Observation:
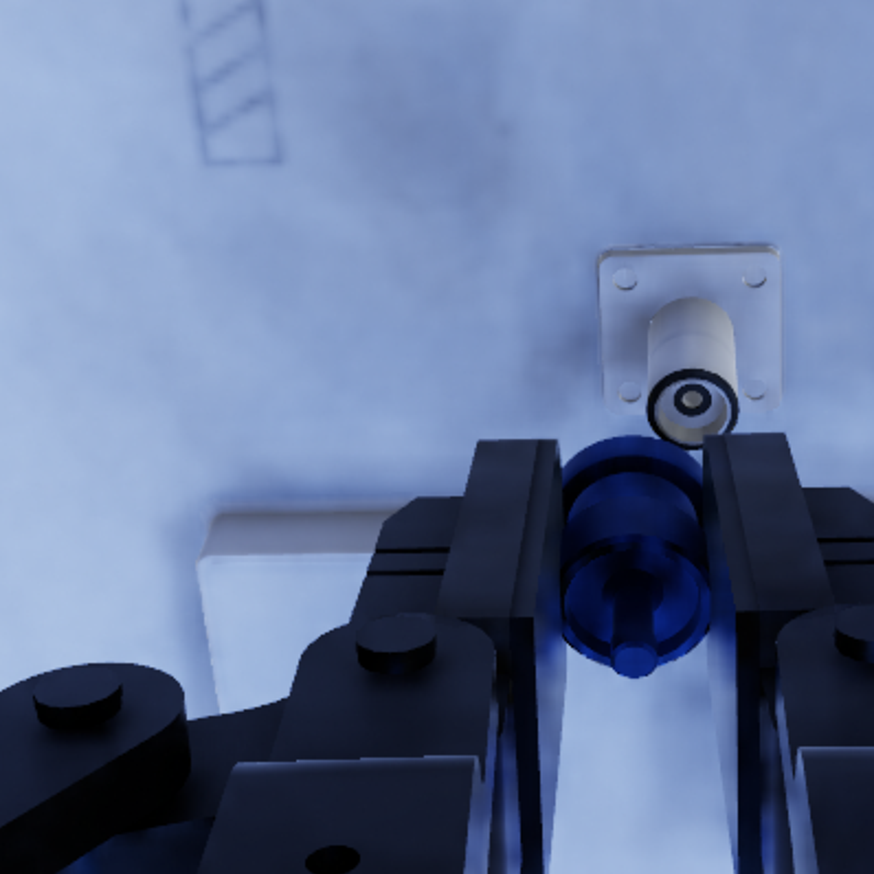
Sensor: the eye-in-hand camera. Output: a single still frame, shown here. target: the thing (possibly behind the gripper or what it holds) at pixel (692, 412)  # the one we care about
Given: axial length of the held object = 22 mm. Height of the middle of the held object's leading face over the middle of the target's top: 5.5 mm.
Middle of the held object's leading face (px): x=632, y=502
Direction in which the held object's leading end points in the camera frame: [0.02, -0.45, 0.89]
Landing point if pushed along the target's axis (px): x=633, y=470
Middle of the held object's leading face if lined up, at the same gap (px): x=693, y=443
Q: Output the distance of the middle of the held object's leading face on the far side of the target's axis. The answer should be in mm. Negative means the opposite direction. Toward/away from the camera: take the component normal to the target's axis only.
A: 6.2
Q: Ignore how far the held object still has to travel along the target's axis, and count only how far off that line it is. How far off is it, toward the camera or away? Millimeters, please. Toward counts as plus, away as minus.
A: -6.2 mm
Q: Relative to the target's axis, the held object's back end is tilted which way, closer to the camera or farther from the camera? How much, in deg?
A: 1° farther
